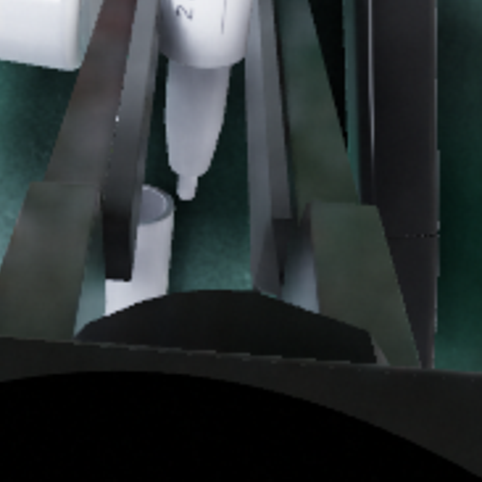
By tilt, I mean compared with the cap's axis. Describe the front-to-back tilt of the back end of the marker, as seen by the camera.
Leaning toward the camera

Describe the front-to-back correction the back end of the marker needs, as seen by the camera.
Leaning away from the camera

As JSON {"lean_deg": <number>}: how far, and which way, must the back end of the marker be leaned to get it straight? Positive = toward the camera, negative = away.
{"lean_deg": -9}

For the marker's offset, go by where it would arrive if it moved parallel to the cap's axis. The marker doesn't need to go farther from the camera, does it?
Yes, it does.

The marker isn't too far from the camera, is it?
No, it isn't.

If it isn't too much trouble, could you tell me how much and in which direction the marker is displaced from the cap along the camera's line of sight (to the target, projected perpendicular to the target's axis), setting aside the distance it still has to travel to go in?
9.9 mm toward the camera

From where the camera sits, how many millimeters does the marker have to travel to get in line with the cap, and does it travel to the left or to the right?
9.1 mm, to the left
